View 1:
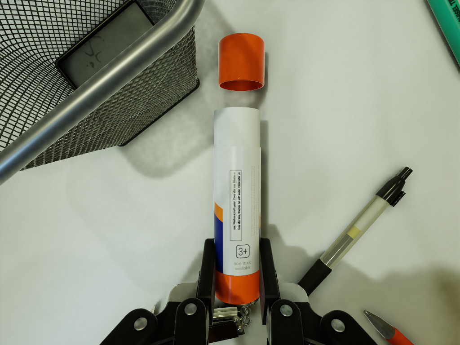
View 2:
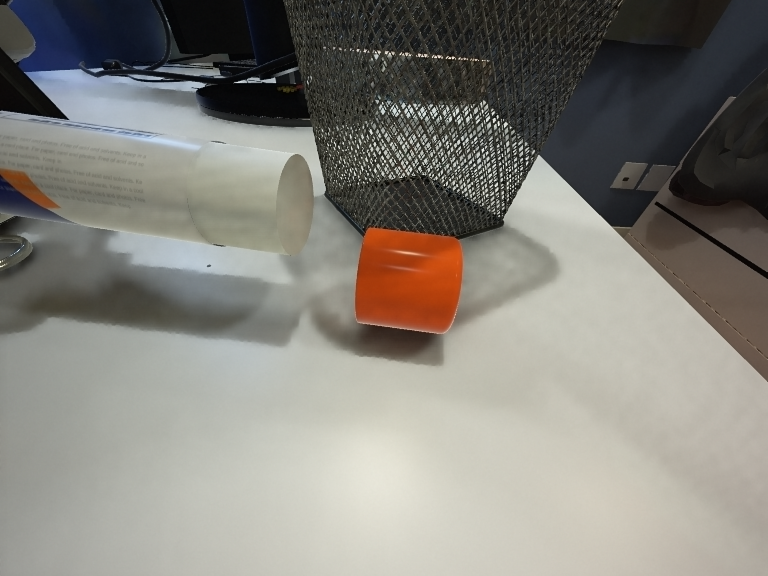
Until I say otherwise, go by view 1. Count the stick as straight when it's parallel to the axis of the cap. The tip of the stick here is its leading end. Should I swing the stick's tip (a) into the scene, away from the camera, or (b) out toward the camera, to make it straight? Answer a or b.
b

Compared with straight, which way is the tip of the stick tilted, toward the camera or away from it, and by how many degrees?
Away from the camera, 2°

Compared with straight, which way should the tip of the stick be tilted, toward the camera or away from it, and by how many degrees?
Toward the camera, 2°

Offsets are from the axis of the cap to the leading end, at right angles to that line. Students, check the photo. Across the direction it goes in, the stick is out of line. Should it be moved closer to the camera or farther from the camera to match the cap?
Farther

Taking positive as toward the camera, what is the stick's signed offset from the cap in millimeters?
+17.7 mm

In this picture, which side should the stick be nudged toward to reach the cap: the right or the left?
It should be nudged toward the right.

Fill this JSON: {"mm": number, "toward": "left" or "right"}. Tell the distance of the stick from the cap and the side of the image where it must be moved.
{"mm": 2.2, "toward": "right"}

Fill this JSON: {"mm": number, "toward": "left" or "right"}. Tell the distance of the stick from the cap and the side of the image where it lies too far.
{"mm": 2.2, "toward": "left"}
